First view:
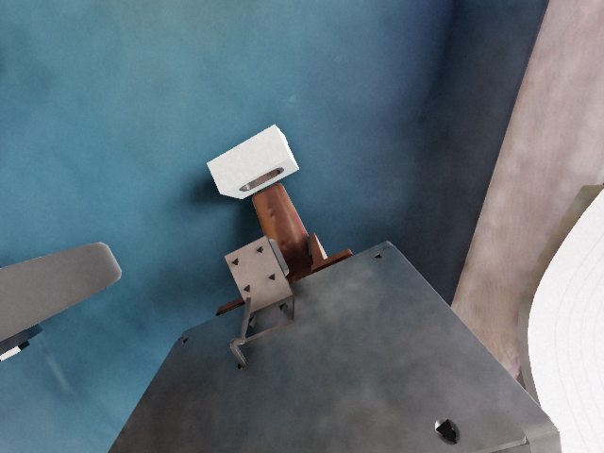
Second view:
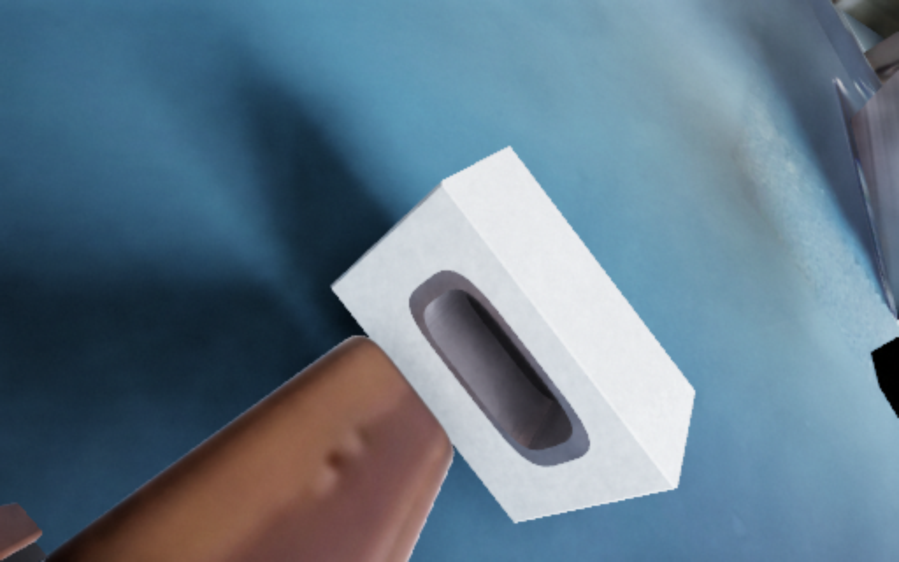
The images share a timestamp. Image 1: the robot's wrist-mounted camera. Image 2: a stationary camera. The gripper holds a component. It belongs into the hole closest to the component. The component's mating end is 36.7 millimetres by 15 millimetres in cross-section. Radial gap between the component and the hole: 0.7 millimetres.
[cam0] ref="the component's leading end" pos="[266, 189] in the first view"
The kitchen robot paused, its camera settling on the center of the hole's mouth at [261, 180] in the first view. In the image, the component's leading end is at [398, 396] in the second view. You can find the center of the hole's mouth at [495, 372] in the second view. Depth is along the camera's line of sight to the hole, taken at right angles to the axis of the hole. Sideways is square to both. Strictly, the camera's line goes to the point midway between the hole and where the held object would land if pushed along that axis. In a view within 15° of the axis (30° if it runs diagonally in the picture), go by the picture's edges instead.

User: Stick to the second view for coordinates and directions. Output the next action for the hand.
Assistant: Swing the component's back end 4° left and 11° away from the camera, pivoting on its leading end. Twist it 2° counterclockwise, as seen from its back end. Move the component 12.1 mm right and 22.5 mm towards the camera. Then push it straight in.

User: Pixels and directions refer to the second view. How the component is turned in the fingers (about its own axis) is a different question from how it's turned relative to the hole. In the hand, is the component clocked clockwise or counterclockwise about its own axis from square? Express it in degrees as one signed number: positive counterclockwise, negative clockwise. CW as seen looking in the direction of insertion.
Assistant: -2
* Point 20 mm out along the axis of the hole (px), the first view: [270, 199]
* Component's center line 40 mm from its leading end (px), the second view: [289, 532]
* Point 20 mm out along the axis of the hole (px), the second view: [446, 437]
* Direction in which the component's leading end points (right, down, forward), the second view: [0.34, -0.32, 0.88]
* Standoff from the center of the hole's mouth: 3.2 mm
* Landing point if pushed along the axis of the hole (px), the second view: [406, 388]
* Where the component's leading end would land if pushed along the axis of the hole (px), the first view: [265, 187]

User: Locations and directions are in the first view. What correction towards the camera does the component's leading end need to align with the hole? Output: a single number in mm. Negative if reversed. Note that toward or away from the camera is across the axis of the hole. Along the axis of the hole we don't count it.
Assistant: 25.5

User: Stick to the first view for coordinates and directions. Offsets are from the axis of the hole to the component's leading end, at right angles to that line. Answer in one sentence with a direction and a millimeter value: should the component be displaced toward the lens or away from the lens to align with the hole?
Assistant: It should be displaced 25.5 mm toward the lens.
